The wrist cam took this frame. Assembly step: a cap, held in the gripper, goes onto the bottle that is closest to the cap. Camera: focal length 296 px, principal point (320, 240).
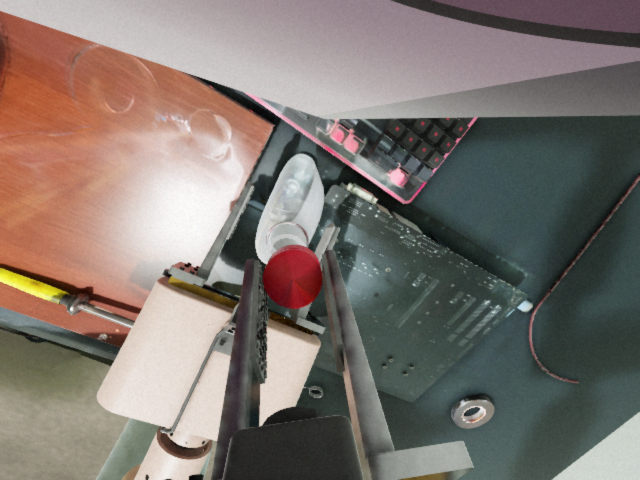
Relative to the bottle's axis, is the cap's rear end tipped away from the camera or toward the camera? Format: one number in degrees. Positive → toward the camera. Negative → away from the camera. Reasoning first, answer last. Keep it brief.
If it were straight, the cap would be seen about 29° from end-on
It's seen about 12° from end-on
Its rear end leans 29 - 12 = 17° toward the camera, so its leading end points away from the camera
So: 17
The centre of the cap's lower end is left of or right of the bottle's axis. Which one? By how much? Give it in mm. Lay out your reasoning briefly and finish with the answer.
Leading end at (294, 272), bottle at (286, 252)
Gap along the axis ≈ 24.9 mm
Pushed straight on, it lands at (294, 252)
Its miss has a component of 7.8 px right
Scale that way ≈ 1.6 px/mm
Offset = 7.8 / 1.6 = 4.9 mm
So: Right, 4.9 mm
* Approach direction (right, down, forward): [-0.07, -0.38, 0.92]
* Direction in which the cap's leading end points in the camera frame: [-0.06, -0.11, 0.99]
